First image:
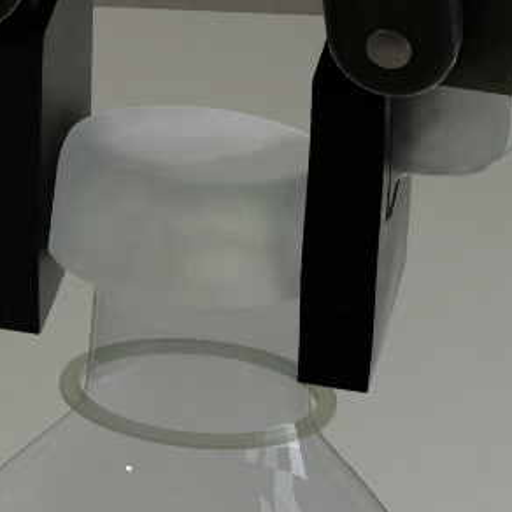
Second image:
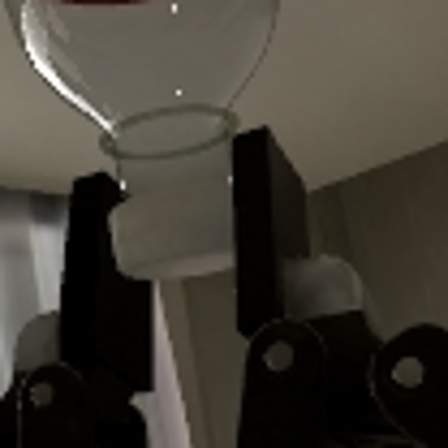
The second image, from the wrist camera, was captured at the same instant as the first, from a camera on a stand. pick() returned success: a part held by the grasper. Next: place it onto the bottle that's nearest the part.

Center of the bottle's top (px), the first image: (206,294)
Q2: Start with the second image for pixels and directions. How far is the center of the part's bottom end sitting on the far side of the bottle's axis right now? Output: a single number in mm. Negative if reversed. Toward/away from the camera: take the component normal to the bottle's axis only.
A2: -3
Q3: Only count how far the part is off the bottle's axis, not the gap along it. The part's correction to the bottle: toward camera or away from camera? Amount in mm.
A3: Away from camera, 3 mm.
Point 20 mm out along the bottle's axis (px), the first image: (223,103)
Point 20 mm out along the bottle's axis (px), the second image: (195,287)
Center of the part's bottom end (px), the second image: (184,204)
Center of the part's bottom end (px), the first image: (189,257)
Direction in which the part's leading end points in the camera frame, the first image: [-0.09, 0.93, 0.35]
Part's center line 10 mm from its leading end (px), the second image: (192,256)
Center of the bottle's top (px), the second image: (178,185)
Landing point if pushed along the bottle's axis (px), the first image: (185,301)
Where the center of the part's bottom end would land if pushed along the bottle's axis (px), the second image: (180,180)
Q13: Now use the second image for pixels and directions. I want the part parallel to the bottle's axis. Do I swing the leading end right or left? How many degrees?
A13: 0°
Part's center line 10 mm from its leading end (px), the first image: (198,161)
